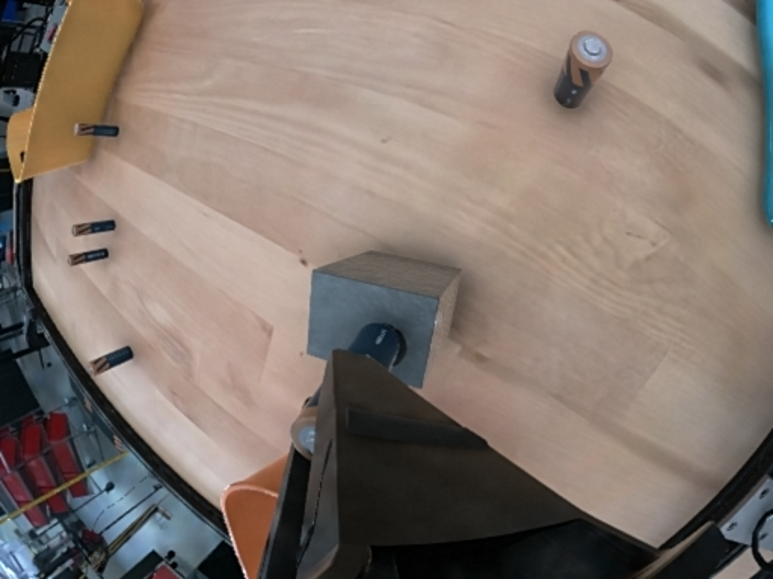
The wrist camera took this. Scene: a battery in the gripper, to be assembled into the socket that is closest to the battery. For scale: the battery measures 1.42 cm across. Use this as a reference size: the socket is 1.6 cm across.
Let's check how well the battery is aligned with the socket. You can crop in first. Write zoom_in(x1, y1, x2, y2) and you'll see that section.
zoom_in(320, 240, 480, 400)
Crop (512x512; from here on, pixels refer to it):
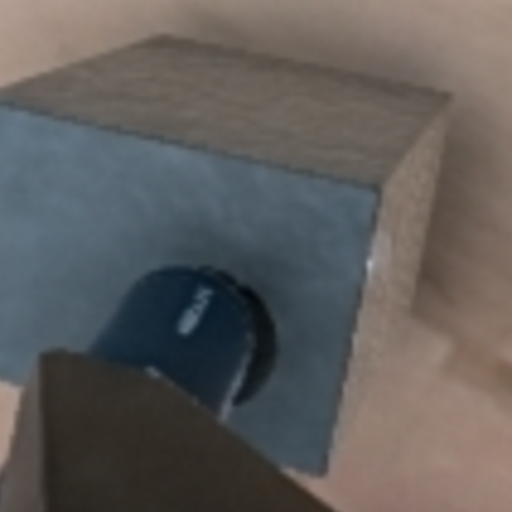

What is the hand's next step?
Swing the battery's rear end 6 degrees left and 4 degrees up in the image, pivoting on its leading end. Shift the battery 2.6 mm down in the image. Then slide it straight in.
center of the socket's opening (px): (204, 339)
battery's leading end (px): (186, 328)
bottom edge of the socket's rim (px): (204, 408)
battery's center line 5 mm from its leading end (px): (174, 350)
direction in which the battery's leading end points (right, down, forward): [0.23, -0.30, 0.93]
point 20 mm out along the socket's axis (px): (128, 421)
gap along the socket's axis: 3.6 mm
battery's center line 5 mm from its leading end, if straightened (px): (168, 346)
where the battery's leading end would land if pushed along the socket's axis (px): (199, 315)
